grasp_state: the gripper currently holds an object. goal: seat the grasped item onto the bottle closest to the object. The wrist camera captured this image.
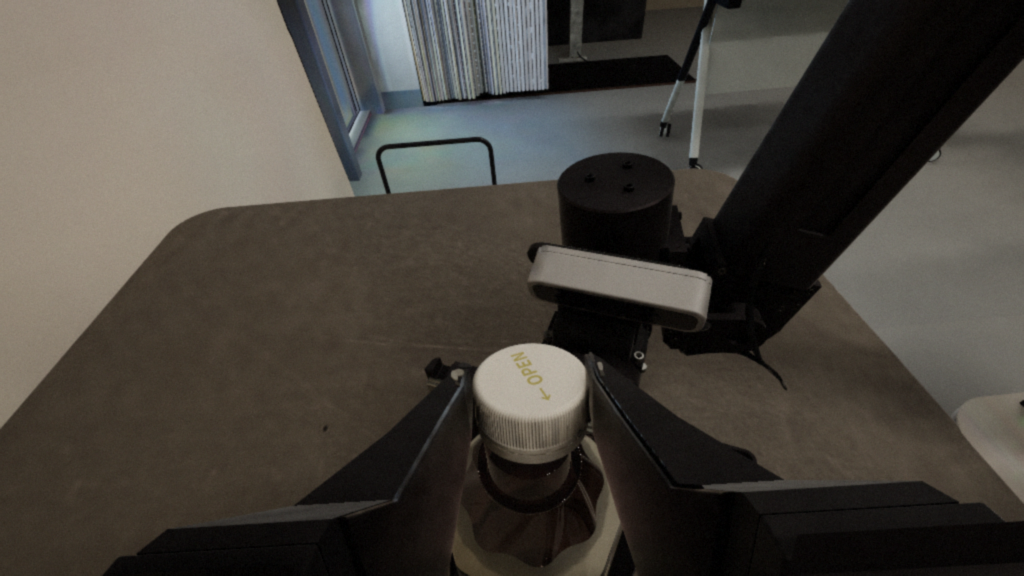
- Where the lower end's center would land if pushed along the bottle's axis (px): (532, 429)
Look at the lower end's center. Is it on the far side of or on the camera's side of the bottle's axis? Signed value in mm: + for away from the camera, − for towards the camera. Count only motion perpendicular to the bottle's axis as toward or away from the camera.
2
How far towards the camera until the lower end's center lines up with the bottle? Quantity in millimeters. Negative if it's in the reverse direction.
2
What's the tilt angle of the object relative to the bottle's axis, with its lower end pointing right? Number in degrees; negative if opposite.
0
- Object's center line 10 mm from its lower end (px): (530, 391)
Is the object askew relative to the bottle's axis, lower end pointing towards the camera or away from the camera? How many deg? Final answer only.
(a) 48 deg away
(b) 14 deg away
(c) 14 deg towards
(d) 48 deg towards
c
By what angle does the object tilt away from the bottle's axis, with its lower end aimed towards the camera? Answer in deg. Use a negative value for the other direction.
14
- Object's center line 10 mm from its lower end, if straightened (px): (531, 398)
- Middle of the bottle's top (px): (527, 435)
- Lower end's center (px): (532, 419)
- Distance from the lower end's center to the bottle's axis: 2 mm
